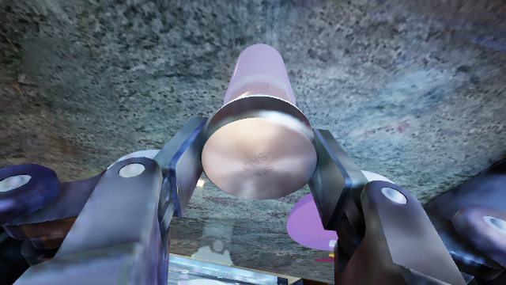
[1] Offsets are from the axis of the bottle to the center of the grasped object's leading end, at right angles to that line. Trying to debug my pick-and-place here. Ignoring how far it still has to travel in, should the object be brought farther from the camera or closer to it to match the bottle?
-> Farther
